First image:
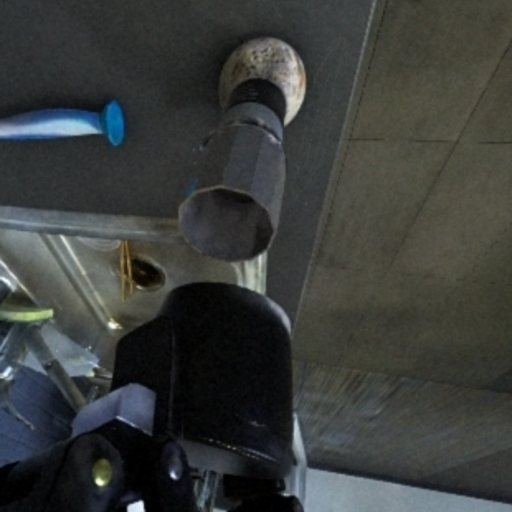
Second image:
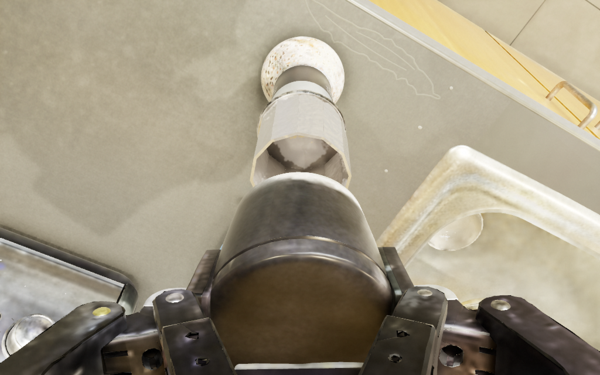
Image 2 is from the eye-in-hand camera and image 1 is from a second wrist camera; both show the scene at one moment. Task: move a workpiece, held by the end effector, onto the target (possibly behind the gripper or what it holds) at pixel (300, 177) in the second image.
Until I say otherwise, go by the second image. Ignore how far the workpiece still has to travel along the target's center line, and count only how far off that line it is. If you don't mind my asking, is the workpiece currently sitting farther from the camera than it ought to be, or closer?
closer
